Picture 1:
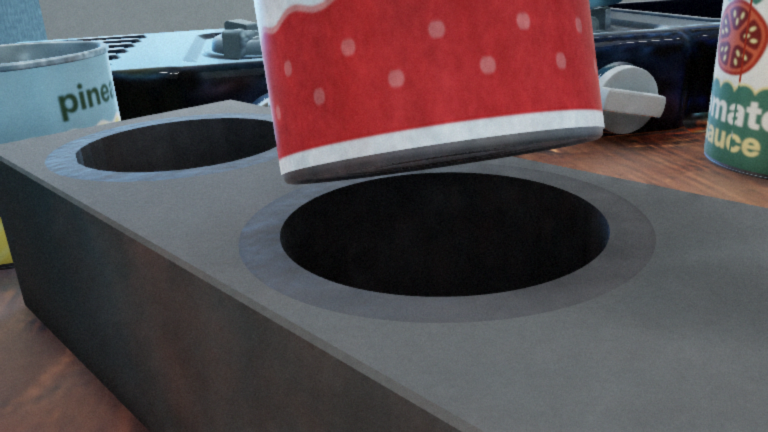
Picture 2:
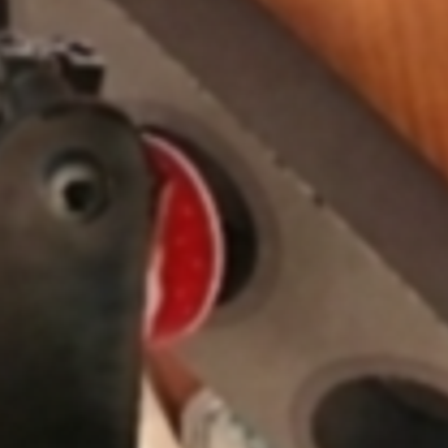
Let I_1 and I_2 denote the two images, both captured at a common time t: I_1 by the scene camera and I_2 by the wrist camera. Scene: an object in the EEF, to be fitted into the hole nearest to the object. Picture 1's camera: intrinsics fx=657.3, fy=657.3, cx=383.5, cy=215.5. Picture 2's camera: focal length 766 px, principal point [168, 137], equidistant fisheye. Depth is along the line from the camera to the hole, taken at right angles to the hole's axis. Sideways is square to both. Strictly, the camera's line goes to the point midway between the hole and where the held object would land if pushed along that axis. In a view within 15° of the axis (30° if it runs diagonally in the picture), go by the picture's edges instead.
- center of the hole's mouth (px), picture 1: [441, 220]
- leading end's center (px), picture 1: [440, 163]
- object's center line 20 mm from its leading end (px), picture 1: [420, 19]
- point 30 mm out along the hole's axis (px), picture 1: [437, 1]
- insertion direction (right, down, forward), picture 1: [0.05, 0.93, 0.36]
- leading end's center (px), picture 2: [141, 238]
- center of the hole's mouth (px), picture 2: [163, 221]
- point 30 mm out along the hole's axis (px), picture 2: [77, 295]
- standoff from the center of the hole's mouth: 8.4 mm
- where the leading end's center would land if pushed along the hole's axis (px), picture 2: [163, 219]
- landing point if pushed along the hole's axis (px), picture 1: [441, 219]
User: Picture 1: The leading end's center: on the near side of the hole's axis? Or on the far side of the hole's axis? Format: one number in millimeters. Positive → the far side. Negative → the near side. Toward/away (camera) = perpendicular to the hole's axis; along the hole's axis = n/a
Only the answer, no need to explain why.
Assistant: 0.5
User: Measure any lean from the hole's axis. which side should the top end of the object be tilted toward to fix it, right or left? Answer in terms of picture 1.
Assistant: right
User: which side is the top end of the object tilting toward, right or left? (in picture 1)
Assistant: left
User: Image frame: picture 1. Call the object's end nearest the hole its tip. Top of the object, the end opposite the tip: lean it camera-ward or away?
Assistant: Camera-ward
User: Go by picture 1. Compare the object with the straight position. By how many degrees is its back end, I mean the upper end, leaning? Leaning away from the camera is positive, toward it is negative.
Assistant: +19°
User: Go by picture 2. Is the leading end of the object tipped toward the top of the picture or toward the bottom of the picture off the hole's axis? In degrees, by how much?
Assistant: down, 19°
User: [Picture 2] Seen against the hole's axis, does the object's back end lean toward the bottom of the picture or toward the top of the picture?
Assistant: up
